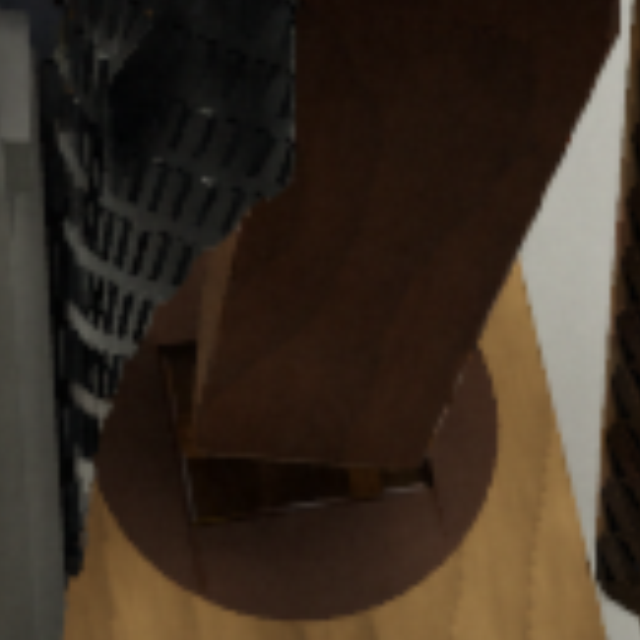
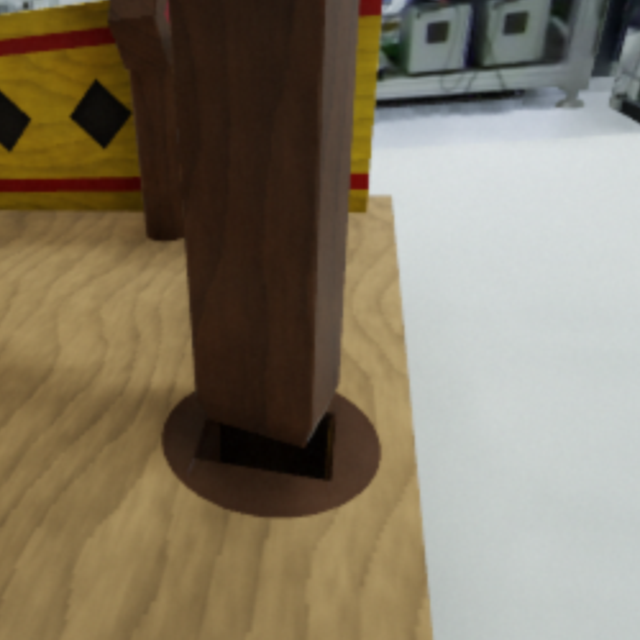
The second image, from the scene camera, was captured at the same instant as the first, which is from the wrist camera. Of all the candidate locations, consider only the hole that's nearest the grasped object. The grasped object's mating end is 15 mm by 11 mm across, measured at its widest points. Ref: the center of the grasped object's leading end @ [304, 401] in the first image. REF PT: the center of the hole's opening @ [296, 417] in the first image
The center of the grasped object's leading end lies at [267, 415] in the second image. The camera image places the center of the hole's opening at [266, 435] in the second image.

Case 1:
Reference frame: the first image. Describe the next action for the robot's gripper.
Roll the grasped object 13.5° counterclockwise, as seen from its upper end. Then push it straight in.
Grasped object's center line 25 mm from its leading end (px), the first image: [354, 246]
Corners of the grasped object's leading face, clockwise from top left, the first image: [207, 326], [407, 344], [402, 477], [197, 461]
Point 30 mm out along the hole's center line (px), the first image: [362, 249]
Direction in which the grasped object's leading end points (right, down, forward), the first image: [-0.22, 0.45, 0.87]
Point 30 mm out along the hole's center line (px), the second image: [264, 224]
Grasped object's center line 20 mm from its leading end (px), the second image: [266, 275]
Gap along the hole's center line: 3 mm
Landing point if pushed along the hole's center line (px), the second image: [267, 435]
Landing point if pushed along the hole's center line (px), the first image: [297, 418]
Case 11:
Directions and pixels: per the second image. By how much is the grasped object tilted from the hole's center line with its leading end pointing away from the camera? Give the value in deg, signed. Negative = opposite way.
-2.1
